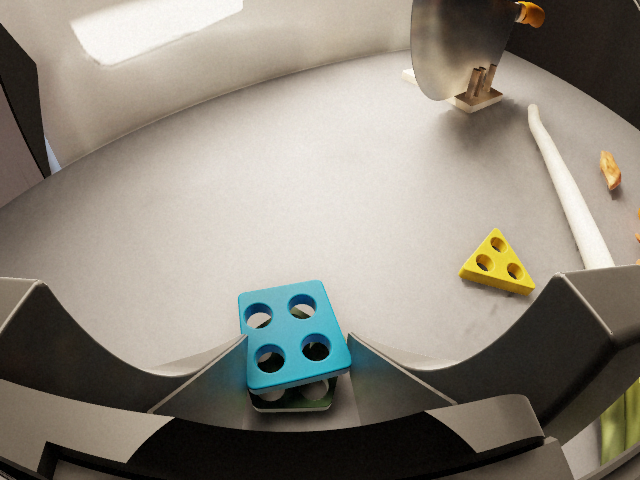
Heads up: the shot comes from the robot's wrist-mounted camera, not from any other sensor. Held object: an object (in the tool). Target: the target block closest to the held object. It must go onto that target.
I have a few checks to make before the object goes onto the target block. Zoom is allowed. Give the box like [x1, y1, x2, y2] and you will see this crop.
[160, 250, 380, 470]
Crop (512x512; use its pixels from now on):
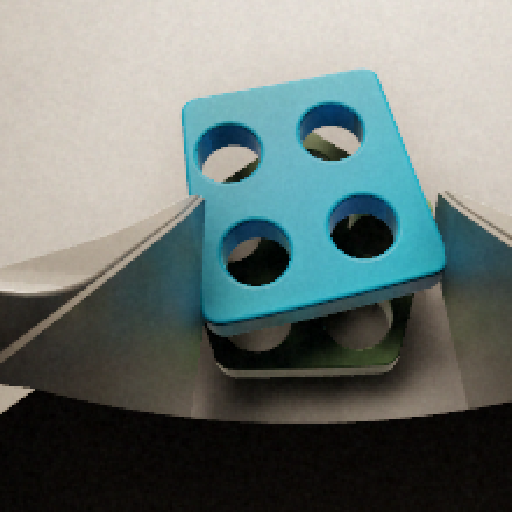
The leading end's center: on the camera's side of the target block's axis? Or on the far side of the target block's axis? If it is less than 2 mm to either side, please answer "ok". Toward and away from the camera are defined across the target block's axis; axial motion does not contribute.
Far side
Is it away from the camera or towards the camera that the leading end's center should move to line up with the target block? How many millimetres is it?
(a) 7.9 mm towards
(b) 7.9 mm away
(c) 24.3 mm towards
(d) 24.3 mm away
a
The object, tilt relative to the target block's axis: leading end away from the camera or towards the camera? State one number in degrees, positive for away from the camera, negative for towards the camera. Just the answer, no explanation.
-1
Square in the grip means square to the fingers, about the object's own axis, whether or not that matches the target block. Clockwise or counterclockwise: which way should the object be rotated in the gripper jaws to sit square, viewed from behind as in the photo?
Clockwise
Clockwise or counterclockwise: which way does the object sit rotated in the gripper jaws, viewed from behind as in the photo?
Counterclockwise
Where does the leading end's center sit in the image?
[300, 203]
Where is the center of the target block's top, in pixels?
[304, 253]
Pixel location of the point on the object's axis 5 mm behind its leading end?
[299, 192]
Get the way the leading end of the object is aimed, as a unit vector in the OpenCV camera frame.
[-0.05, 0.66, 0.75]
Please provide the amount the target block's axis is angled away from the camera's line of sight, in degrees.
20°
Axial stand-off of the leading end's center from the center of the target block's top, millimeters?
5.6 mm
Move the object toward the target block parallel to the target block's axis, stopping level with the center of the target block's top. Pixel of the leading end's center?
[301, 215]
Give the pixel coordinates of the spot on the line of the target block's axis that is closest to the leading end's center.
[304, 242]
